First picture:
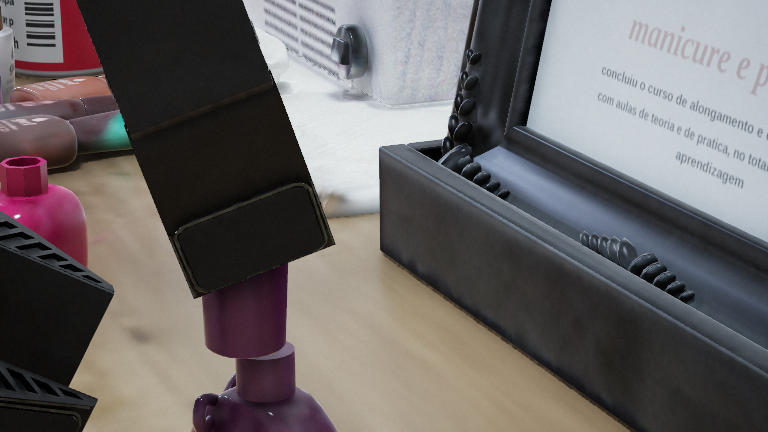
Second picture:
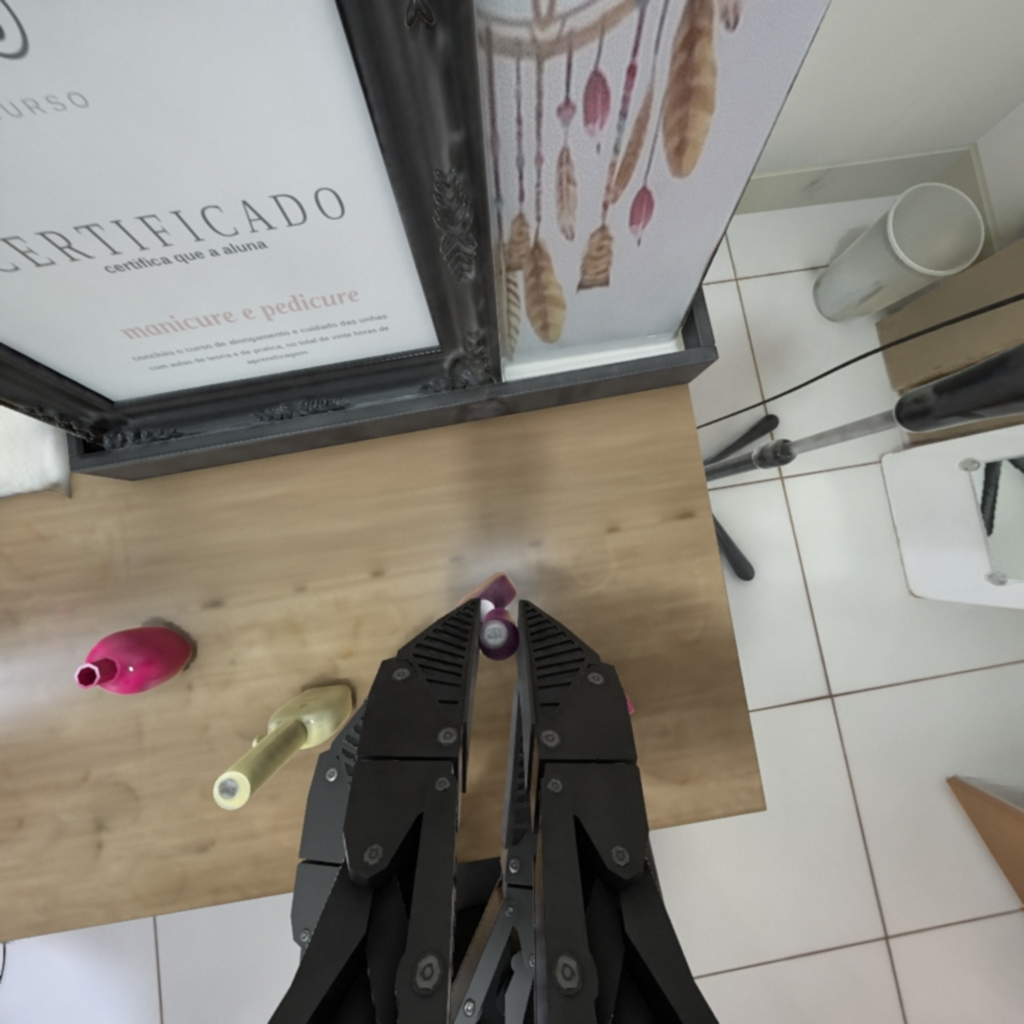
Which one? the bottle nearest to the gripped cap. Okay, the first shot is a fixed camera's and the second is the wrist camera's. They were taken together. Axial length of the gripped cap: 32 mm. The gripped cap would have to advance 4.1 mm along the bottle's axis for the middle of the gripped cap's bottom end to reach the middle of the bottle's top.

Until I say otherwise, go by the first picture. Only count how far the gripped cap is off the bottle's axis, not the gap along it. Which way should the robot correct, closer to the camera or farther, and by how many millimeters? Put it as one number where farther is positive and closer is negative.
+8.5 mm
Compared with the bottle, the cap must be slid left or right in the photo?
Right
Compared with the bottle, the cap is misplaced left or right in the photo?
Left
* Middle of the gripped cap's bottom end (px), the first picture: [245, 344]
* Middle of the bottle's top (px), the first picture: [264, 349]
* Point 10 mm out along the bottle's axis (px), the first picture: [263, 299]
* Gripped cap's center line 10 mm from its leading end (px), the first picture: [244, 294]
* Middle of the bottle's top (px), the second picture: [483, 611]
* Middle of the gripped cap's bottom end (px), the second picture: [498, 622]
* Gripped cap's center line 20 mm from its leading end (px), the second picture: [498, 633]
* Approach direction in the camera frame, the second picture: [-0.02, 0.07, 1.00]
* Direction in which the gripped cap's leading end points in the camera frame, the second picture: [-0.04, 0.08, 1.00]
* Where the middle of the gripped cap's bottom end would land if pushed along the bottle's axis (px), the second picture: [498, 620]
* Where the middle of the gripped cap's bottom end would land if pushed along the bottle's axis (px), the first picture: [246, 365]
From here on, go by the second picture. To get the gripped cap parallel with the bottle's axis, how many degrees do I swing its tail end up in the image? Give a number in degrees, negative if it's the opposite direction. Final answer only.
-1
